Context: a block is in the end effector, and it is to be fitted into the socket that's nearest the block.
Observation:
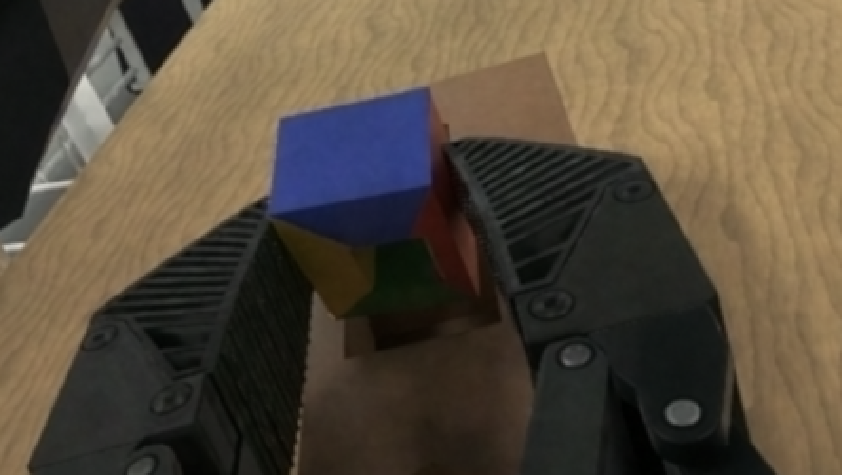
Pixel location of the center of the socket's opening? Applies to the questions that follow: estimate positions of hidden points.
(418, 294)
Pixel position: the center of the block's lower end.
(405, 260)
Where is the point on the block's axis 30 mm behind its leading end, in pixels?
(360, 169)
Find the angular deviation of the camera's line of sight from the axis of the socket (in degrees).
49°
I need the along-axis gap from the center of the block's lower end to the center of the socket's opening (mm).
5.8 mm
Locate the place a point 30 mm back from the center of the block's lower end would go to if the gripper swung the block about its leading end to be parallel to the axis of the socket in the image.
(360, 145)
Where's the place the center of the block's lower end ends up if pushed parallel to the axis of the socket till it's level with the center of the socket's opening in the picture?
(413, 280)
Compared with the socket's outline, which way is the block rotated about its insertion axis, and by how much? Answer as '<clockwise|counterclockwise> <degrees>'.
clockwise 6
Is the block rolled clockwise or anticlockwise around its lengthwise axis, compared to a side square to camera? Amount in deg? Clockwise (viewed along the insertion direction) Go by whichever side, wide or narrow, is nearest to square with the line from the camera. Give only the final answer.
clockwise, 21°
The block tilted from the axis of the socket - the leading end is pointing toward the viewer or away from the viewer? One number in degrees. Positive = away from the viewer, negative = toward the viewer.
+12
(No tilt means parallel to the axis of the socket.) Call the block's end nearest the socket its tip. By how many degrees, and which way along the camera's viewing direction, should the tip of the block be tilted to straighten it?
12° toward the camera
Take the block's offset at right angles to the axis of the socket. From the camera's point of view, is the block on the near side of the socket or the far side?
The far side.
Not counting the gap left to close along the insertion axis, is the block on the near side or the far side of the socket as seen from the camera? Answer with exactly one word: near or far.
far
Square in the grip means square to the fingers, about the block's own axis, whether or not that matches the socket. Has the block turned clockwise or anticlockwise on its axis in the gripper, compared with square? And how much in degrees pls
clockwise, 8°
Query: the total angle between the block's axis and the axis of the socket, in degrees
13°
